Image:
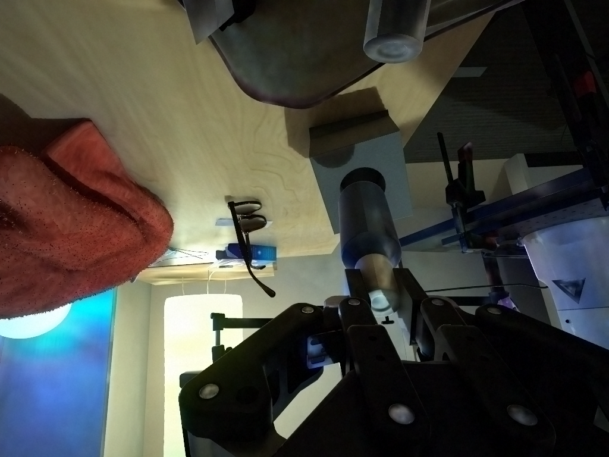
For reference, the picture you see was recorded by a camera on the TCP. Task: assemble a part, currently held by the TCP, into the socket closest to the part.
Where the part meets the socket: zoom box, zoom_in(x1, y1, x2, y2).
zoom_in(270, 130, 480, 340)
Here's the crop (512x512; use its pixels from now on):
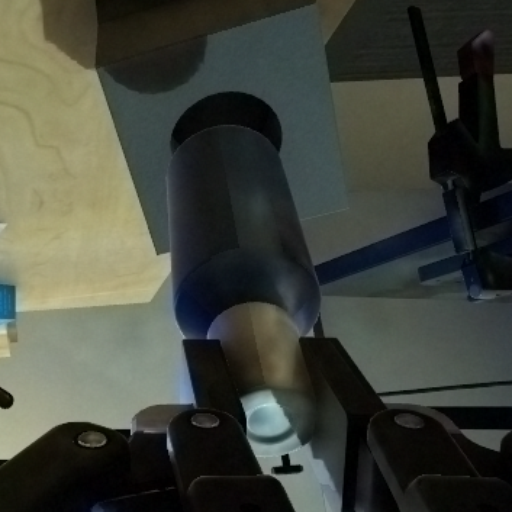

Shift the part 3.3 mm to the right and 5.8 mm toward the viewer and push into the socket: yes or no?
No. That move goes the wrong way. Move the part 3.3 mm to the right and 5.8 mm away from the viewer. Then slide it straight in.
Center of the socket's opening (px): (225, 142)
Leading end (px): (222, 172)
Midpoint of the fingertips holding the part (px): (256, 379)
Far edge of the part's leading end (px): (234, 218)
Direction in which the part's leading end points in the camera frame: [0.05, -0.55, 0.83]
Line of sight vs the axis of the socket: 27 degrees
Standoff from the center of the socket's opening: 31.4 mm
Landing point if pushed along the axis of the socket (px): (212, 130)
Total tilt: 1 degree
